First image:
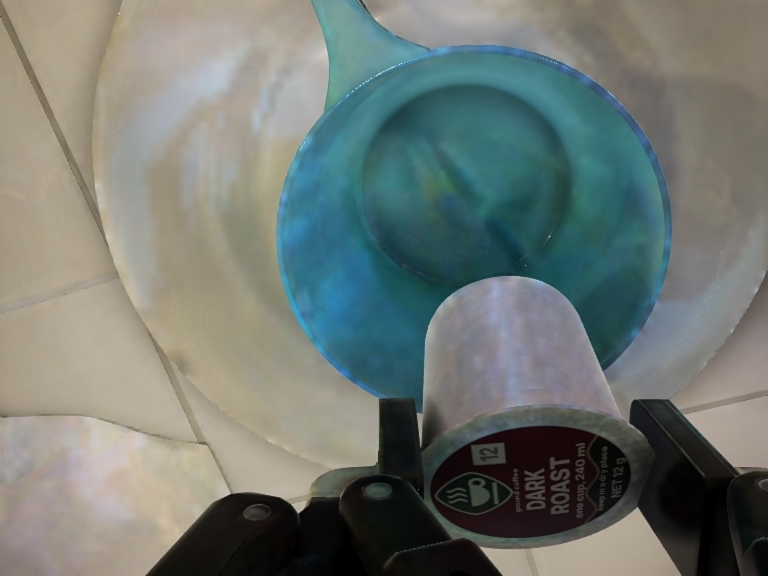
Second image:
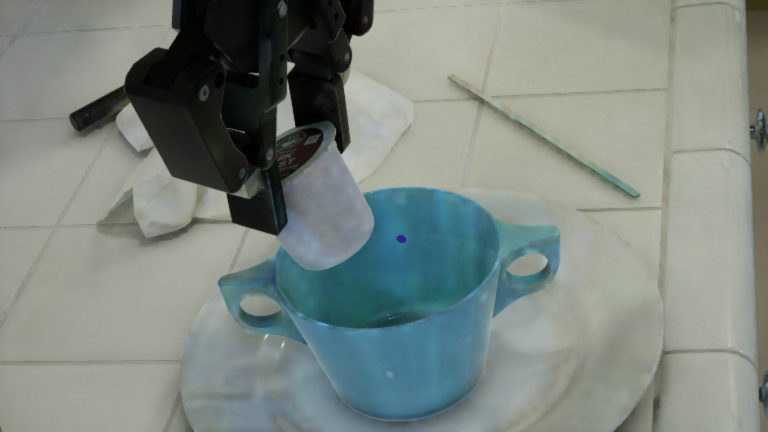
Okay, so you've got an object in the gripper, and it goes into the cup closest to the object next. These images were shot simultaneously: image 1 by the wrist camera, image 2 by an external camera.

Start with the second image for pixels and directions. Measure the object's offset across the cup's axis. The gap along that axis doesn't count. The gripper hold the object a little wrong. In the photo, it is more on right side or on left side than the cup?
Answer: Left side
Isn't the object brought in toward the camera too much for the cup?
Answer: No
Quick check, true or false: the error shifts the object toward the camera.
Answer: False
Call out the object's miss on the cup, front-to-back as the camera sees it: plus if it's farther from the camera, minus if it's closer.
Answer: +3.4 mm
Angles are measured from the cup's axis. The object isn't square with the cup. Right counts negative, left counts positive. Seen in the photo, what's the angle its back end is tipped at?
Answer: 20°
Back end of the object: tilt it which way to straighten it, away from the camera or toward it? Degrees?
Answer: Toward the camera, 9°
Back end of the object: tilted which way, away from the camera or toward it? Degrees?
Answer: Away from the camera, 9°
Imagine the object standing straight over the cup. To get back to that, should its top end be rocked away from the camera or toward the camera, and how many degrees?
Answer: Toward the camera, 9 degrees.
